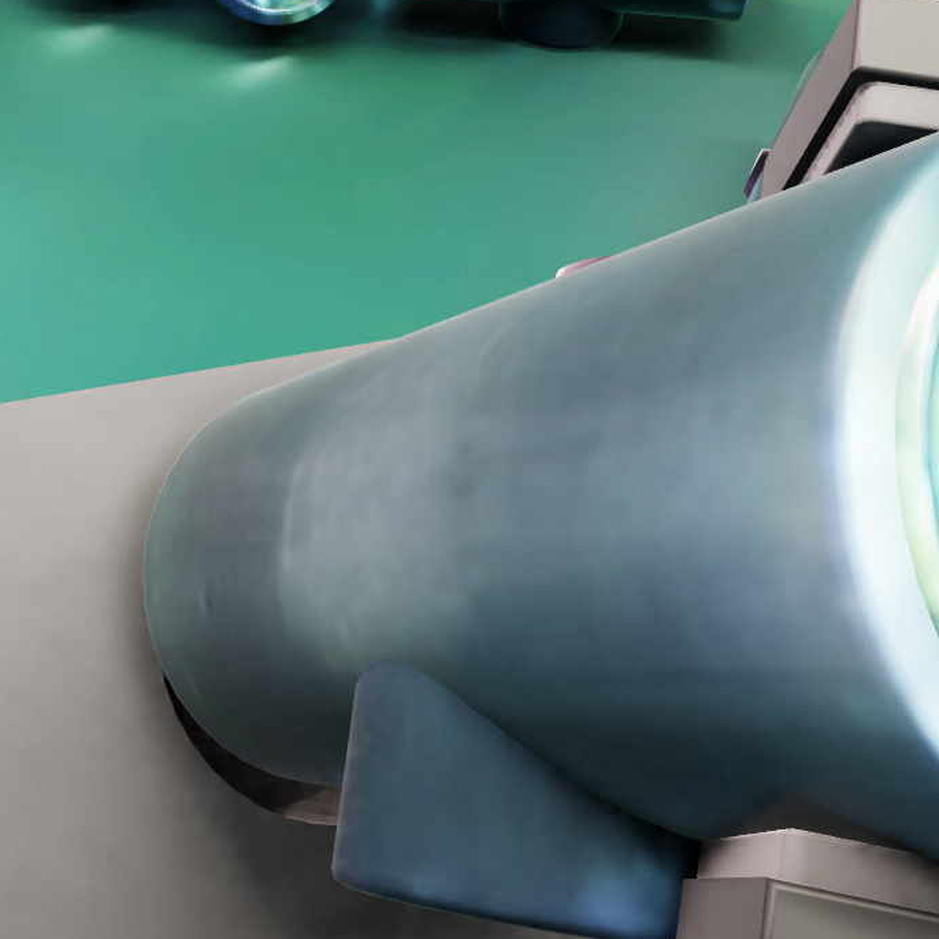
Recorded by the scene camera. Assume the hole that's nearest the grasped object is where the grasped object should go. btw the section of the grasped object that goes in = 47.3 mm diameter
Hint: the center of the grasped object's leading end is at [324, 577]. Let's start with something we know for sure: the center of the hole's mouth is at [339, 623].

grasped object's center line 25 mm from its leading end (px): [428, 566]
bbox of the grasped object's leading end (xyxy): [139, 383, 491, 779]
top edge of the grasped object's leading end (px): [303, 383]
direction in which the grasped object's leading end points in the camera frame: [-0.40, 0.18, 0.90]
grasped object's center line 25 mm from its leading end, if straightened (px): [428, 563]
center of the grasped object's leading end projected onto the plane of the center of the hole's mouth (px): [294, 582]

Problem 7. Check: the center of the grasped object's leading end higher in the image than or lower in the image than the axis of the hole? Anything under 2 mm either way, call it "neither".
higher

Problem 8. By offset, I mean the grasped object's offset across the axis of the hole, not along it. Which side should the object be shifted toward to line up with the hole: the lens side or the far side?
the far side

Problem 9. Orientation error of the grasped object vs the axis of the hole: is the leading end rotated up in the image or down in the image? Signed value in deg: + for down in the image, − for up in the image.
-1
